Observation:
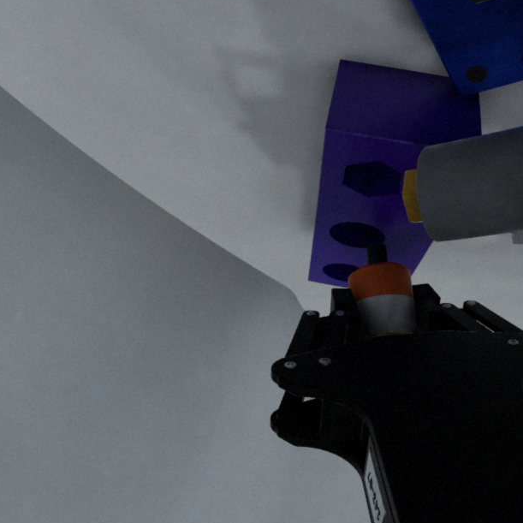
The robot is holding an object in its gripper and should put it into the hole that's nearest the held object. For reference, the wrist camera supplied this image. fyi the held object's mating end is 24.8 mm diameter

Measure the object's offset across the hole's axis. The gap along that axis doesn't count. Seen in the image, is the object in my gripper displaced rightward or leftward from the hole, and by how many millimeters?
Rightward, 9.3 mm
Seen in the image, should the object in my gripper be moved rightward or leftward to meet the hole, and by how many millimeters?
Leftward, 9.3 mm
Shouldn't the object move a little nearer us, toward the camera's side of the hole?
No
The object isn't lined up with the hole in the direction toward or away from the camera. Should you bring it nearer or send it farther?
Farther
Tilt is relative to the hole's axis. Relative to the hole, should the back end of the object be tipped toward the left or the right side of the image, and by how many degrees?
Toward the left side, 13.1 degrees
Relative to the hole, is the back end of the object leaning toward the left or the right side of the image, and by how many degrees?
Toward the right side, 13.1 degrees
